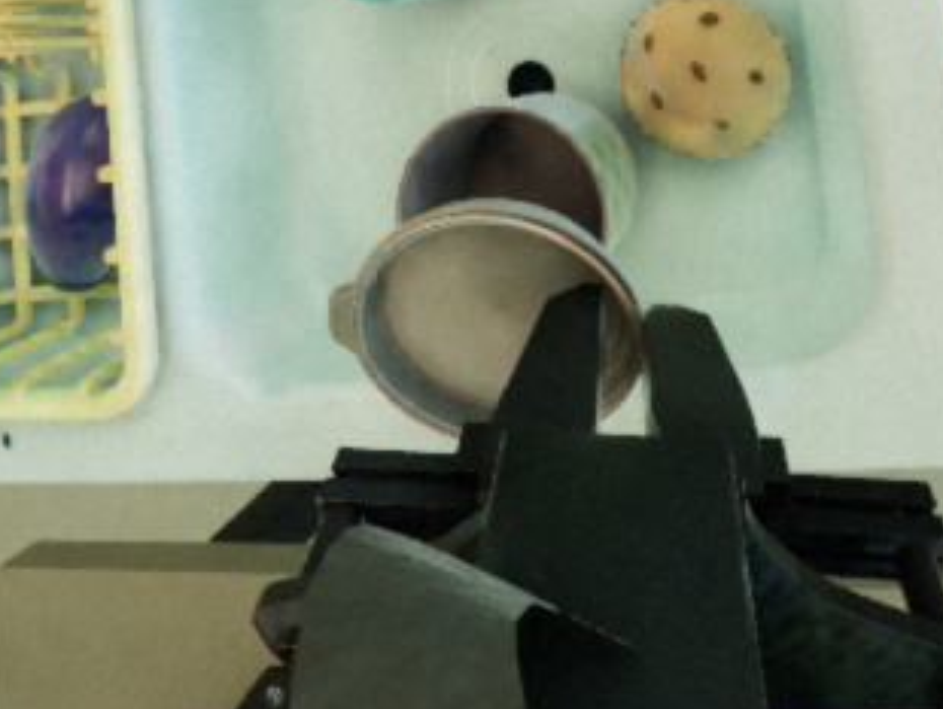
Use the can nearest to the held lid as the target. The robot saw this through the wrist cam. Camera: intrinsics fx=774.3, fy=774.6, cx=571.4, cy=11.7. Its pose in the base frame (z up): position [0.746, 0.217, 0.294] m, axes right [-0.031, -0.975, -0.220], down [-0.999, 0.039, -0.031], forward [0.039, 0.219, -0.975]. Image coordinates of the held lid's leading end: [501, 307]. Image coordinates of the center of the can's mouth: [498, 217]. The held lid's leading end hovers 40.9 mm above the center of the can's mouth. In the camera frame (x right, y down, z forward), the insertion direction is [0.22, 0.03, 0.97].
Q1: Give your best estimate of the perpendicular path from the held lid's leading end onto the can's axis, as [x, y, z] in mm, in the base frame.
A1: [10.6, 13.8, 0.0]
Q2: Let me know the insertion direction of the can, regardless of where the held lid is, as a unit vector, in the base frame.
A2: [0.00, 0.00, -1.00]
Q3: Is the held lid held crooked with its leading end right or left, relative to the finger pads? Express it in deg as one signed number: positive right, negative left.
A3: 0
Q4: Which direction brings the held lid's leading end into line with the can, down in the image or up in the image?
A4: up
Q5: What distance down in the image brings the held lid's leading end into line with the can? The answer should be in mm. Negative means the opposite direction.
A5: -10.2
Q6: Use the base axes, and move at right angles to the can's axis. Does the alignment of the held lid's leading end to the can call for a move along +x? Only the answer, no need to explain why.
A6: yes
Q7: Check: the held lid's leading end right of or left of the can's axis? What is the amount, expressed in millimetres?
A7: 14.2 mm right
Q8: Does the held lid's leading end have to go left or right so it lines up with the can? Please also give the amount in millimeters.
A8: 14.2 mm left
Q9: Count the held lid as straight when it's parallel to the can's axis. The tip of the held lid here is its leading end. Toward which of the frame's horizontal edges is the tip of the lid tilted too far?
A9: Toward the top edge
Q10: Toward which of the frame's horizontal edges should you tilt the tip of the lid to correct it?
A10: Toward the bottom edge
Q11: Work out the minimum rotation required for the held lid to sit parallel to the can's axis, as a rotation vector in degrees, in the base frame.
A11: [-6, 23, 0]
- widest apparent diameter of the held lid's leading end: 258 px
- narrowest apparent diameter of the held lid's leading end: 203 px
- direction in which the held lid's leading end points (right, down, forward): [0.08, -0.36, 0.93]
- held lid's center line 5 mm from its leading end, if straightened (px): [494, 314]
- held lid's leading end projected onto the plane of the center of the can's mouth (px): [547, 256]
